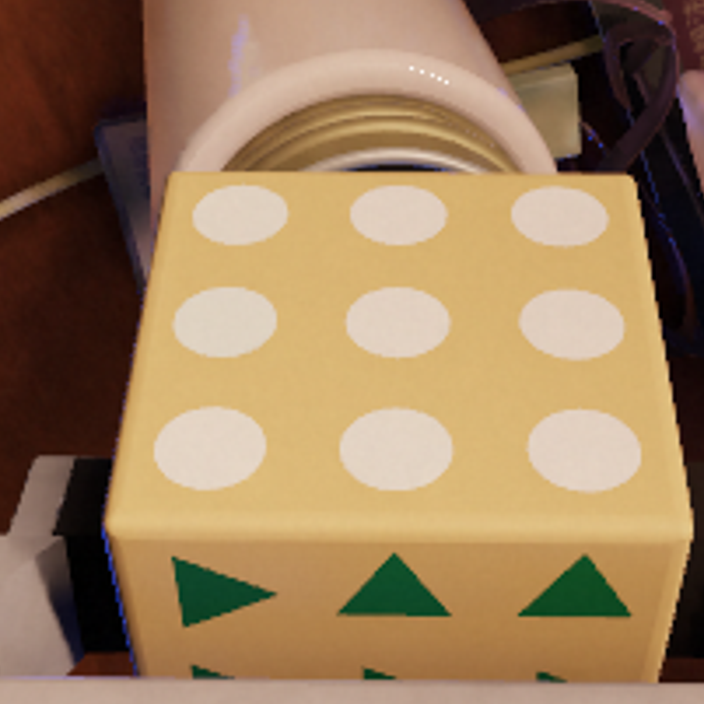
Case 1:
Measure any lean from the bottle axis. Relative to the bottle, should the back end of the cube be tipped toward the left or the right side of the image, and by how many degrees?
Toward the right side, 12 degrees

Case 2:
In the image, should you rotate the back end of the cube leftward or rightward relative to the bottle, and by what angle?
Rightward, 12°

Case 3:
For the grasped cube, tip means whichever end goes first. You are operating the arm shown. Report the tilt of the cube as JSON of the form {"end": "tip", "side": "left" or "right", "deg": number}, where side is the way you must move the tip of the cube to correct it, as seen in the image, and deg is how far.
{"end": "tip", "side": "left", "deg": 12}

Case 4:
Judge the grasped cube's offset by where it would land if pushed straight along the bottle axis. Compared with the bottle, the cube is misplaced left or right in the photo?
Right

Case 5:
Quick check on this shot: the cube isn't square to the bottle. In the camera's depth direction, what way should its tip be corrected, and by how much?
Away from the camera, 9°

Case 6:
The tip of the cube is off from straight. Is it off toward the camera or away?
toward

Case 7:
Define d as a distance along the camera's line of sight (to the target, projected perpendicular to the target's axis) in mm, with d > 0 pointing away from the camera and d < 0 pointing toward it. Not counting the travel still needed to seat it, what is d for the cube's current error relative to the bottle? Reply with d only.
-4.3

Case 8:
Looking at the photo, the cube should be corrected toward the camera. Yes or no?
No

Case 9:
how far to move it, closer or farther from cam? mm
farther, 4.3 mm
